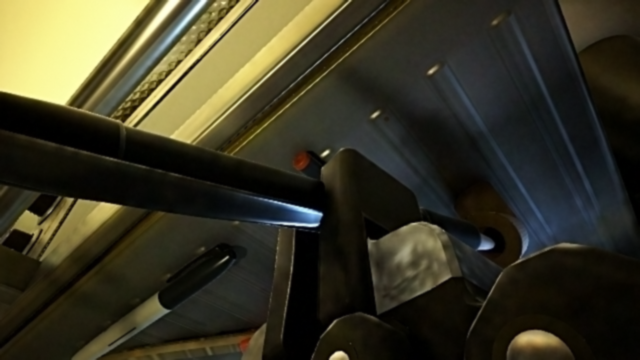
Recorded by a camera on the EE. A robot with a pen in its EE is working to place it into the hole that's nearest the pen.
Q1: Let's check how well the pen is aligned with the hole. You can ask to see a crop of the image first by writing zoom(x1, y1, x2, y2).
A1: zoom(430, 180, 540, 290)
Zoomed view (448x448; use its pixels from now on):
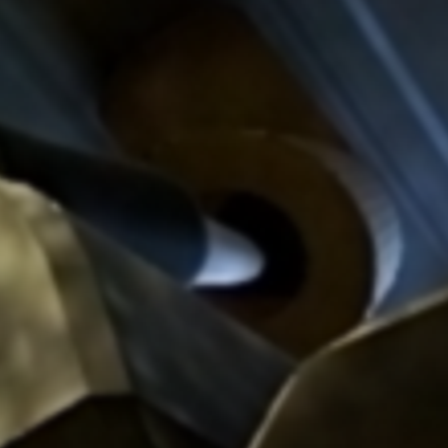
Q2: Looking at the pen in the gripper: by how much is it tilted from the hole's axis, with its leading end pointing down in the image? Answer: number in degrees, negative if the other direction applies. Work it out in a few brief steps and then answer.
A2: Leading end at (246, 261)
20 mm back along its center line: (140, 237)
If it were straight, that would be at (210, 277)
The difference has a component of 36.4 px up in the image
At about 13.72 px/mm, that's 36.4 / 13.72 = 2.7 mm
Its back end leans asin(2.7 / 20) = 8° that way, so its leading end points down in the image
Final answer: 8
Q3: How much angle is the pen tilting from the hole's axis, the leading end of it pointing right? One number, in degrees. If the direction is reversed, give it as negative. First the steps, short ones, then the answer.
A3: Leading end at (246, 261)
20 mm back along its center line: (140, 237)
If it were straight, that would be at (210, 277)
The difference has a component of 71.0 px left
At about 14.46 px/mm, that's 71.0 / 14.46 = 4.9 mm
Its back end leans asin(4.9 / 20) = 14° that way, so its leading end points right
Final answer: 14
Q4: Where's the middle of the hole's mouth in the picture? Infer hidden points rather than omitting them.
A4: (231, 256)
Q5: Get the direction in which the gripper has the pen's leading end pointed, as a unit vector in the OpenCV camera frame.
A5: [0.71, 0.20, 0.67]
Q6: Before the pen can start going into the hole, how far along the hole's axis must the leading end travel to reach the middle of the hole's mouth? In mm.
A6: Unclear from nearly end-on: about 2 to 17 mm. A look from the side would help.
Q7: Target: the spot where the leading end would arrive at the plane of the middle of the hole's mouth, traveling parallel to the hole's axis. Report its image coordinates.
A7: (253, 258)
